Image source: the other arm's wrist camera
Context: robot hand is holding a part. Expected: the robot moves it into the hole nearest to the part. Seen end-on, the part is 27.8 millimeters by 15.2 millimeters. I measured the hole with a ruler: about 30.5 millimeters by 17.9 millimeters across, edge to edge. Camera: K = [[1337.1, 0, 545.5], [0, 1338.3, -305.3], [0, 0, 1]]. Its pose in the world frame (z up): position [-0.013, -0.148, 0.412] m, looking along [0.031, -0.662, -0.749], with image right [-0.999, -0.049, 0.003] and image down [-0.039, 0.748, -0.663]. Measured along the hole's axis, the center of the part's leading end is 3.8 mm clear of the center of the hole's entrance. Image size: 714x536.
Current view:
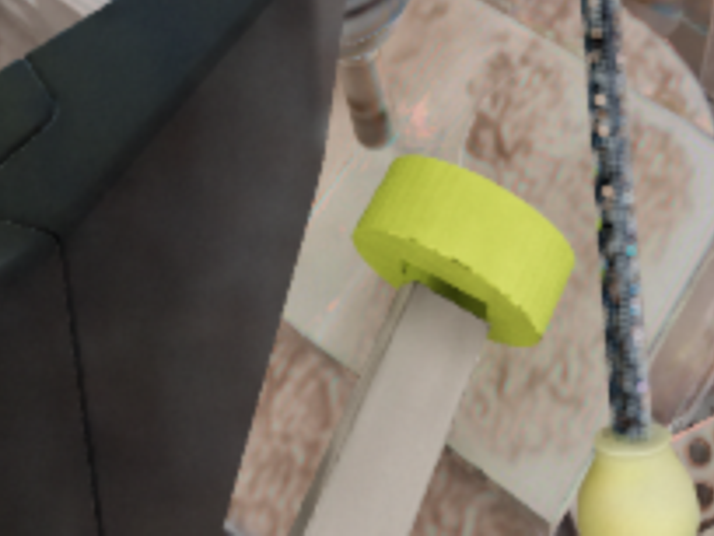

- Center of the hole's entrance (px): [443, 289]
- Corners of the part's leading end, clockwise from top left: [398, 286], [416, 279], [492, 324], [472, 330]
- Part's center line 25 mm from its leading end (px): [410, 387]
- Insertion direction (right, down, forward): [0.43, -0.68, 0.60]
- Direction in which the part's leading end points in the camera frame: [0.36, -0.68, 0.63]
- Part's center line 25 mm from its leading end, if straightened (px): [405, 385]
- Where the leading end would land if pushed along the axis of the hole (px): [450, 293]
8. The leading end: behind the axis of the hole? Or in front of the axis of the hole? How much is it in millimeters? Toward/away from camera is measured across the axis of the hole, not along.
Hard to tell from this view: probably between 12 mm in front and 5 mm behind. I'd look again from closer, or from another side.
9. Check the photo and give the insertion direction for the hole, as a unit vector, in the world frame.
[-0.39, -0.92, 0.00]
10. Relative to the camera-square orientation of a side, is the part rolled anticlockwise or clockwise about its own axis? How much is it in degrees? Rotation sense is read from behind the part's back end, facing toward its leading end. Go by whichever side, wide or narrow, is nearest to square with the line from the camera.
17° clockwise
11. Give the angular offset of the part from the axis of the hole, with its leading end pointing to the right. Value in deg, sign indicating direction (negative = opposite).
-4
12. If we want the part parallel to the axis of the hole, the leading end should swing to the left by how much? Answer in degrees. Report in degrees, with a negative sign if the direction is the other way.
-4
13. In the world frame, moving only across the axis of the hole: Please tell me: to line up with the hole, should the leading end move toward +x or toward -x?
+x
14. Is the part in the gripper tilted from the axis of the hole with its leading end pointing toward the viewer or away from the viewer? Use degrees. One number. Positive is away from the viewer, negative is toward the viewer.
+2
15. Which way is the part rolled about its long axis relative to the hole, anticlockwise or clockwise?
Clockwise
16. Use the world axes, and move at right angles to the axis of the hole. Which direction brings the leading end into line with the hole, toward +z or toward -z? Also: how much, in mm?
Can't tell exactly from this view: probably between 2 mm -z and 12 mm +z. A closer look or another angle would help.
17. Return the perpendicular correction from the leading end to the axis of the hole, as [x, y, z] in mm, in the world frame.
[2.3, -1.0, 0.8]
